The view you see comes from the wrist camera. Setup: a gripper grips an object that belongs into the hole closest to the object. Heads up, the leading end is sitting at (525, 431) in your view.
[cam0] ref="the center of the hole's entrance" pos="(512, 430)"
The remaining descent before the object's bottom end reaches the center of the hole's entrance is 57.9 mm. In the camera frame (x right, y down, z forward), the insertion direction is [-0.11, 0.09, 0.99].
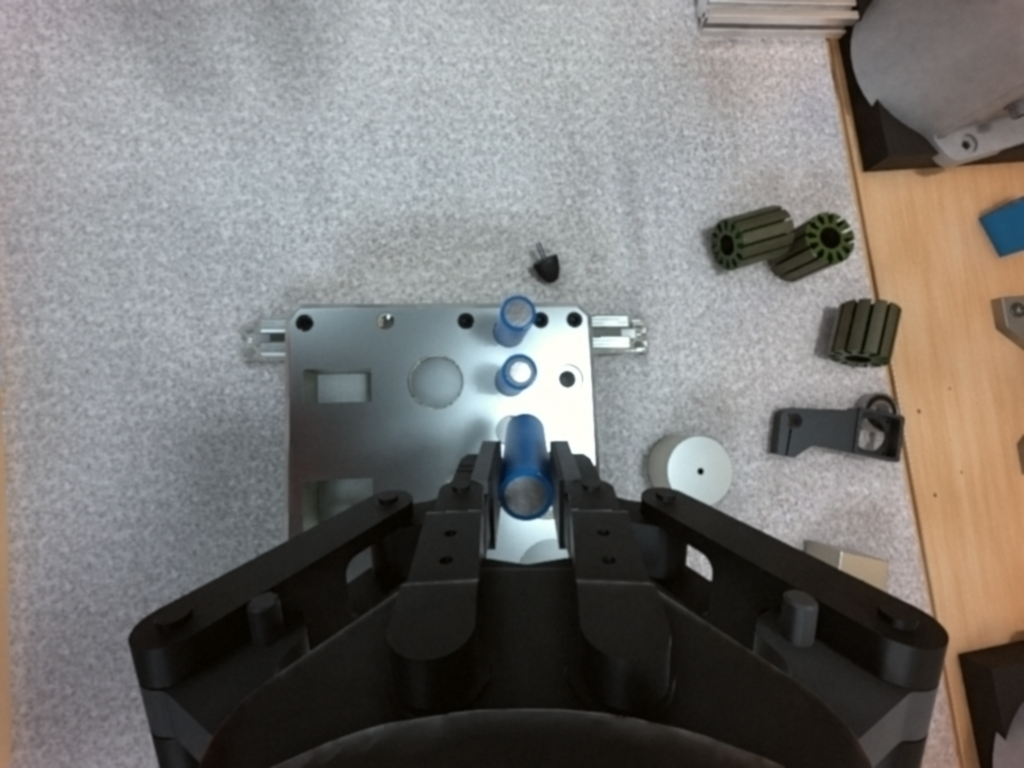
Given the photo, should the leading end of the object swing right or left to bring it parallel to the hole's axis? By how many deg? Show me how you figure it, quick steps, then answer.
Leading end at (525, 431)
50 mm back along its center line: (525, 478)
If it were straight, that would be at (545, 433)
The difference has a component of 18.2 px left
At about 2.83 px/mm, that's 18.2 / 2.83 = 6.4 mm
Its tail end leans asin(6.4 / 50) = 7° that way, so its leading end points right
=> Left, 7 degrees
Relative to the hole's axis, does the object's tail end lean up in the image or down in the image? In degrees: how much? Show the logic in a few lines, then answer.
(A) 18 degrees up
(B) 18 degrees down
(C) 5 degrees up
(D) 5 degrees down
Leading end at (525, 431)
50 mm back along its center line: (525, 478)
If it were straight, that would be at (545, 433)
The difference has a component of 45.2 px down in the image
At about 2.89 px/mm, that's 45.2 / 2.89 = 15.6 mm
Its tail end leans asin(15.6 / 50) = 18° that way, so its leading end points up in the image
=> B
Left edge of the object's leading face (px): (505, 430)
